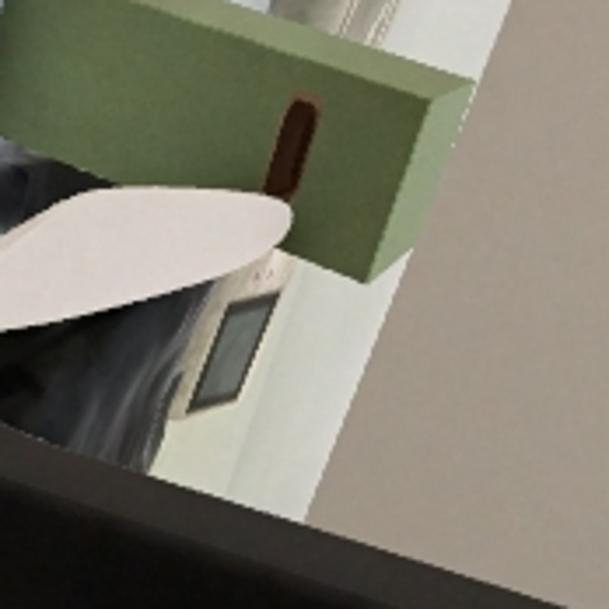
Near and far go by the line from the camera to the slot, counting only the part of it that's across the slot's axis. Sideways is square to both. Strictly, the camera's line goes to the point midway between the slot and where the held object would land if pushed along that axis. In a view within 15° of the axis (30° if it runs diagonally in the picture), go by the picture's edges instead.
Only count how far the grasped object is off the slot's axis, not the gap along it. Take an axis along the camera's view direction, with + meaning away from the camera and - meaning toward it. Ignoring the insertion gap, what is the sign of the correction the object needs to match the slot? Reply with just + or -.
-
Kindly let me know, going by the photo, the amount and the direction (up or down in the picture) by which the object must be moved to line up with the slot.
Up, 10 mm
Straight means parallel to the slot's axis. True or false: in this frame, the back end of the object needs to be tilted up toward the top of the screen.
False
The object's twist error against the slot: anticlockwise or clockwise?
The twist error is clockwise.
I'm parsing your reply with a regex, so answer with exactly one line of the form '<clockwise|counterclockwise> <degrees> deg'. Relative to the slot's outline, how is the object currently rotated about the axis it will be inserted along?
clockwise 13 deg
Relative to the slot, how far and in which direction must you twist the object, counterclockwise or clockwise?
Twist it 13° counterclockwise.
